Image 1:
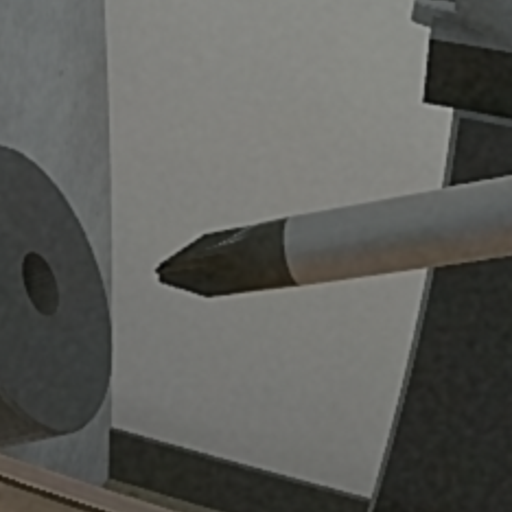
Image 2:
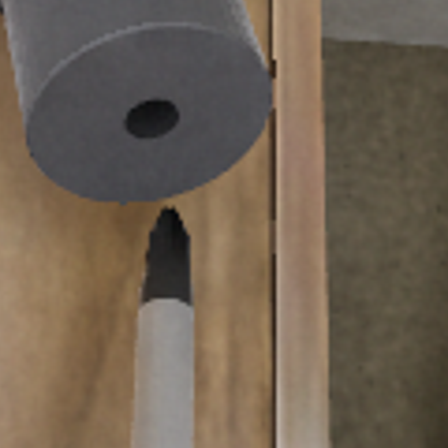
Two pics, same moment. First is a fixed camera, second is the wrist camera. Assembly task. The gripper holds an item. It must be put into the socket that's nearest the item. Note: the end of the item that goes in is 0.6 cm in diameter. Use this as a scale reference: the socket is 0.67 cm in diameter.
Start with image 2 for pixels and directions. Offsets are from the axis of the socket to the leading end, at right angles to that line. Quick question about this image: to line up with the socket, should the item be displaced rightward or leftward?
It should be displaced rightward.
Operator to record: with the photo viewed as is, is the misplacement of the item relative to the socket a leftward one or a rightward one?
Leftward
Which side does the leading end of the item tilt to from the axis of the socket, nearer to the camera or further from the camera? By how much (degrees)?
0°
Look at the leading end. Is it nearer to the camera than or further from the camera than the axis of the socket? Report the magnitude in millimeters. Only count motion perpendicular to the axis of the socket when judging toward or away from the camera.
3 mm further
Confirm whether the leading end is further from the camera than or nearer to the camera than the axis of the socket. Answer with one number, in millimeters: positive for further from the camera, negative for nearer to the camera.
3
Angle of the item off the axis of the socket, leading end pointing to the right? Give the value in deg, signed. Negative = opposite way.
13
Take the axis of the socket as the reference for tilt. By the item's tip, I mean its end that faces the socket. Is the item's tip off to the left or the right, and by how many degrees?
The right, 13°
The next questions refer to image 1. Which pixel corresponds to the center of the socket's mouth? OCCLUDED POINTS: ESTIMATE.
(40, 284)
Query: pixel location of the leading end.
(159, 273)
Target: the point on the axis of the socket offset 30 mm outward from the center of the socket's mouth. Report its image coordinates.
(331, 185)
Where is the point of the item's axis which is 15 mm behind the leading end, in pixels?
(308, 249)
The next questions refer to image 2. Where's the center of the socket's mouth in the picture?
(152, 119)
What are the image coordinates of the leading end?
(168, 210)
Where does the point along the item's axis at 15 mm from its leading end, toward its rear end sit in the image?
(165, 322)
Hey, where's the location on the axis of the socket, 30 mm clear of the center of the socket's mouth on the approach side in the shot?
(205, 324)
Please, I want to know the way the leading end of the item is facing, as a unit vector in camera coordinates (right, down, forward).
[-0.03, -0.66, 0.75]
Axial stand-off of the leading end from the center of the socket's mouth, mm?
12 mm
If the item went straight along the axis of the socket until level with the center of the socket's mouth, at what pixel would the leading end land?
(149, 135)
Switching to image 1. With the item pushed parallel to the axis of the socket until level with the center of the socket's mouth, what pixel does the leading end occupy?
(52, 307)
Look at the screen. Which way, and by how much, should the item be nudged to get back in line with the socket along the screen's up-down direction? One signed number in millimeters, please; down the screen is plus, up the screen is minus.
-3 mm
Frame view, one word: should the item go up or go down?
up
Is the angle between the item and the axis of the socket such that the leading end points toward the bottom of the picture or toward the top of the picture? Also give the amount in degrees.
7° up
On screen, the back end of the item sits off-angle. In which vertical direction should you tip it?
Up
